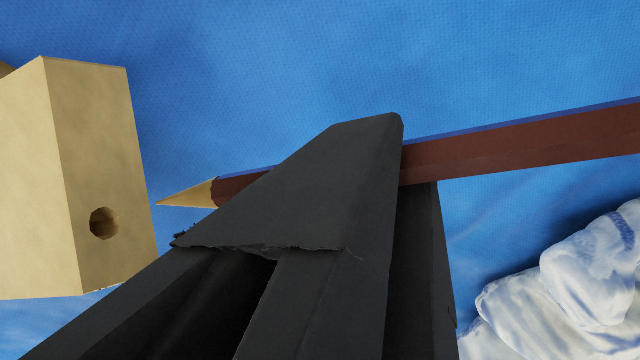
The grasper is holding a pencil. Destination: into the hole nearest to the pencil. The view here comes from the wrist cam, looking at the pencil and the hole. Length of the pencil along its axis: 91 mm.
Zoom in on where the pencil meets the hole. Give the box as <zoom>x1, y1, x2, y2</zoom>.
<zoom>70, 120, 310, 360</zoom>
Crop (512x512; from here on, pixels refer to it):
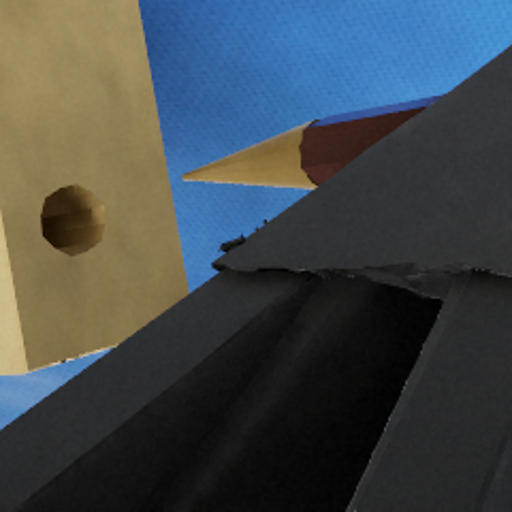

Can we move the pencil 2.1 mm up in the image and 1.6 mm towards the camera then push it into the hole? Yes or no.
No. That move goes the wrong way. Move the pencil 2.1 mm down in the image and 1.6 mm towards the camera. Then guide it straight in.

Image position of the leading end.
[183, 177]

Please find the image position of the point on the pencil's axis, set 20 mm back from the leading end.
[325, 154]

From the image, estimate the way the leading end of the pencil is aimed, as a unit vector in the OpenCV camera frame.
[-0.84, 0.13, 0.52]

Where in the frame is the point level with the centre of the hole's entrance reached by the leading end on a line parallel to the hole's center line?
[82, 198]

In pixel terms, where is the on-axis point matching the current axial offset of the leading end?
[175, 199]
